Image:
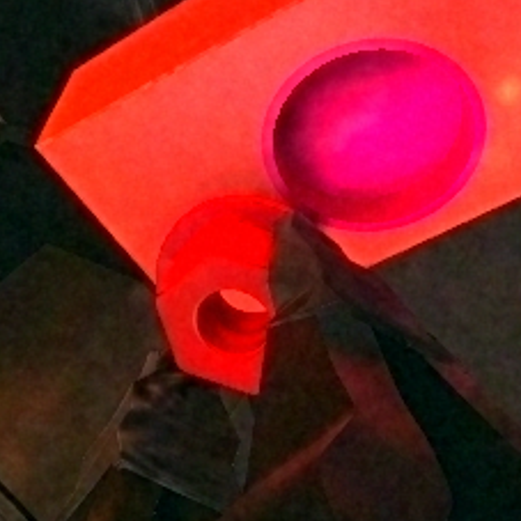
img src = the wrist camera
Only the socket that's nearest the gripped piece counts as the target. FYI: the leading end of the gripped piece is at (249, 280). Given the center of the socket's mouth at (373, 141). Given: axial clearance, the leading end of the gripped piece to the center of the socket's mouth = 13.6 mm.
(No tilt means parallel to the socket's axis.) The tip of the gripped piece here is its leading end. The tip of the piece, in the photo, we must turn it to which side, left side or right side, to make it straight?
left

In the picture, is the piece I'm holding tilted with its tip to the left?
No

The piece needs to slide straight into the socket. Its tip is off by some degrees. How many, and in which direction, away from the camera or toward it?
13 degrees, away from the camera.

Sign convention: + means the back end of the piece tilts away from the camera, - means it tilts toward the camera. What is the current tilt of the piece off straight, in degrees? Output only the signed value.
-13

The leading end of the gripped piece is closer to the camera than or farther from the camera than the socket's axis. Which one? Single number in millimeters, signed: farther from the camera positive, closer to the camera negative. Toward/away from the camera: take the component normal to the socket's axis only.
17.5

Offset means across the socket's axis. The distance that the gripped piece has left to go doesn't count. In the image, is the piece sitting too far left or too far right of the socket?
Left

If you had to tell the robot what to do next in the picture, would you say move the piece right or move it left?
I'd say move it right.
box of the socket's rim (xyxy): [272, 49, 474, 223]
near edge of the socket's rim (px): (366, 50)
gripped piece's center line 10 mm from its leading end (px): (237, 312)
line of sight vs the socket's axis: 33 degrees
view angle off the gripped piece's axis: 33 degrees
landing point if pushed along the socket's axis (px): (249, 232)
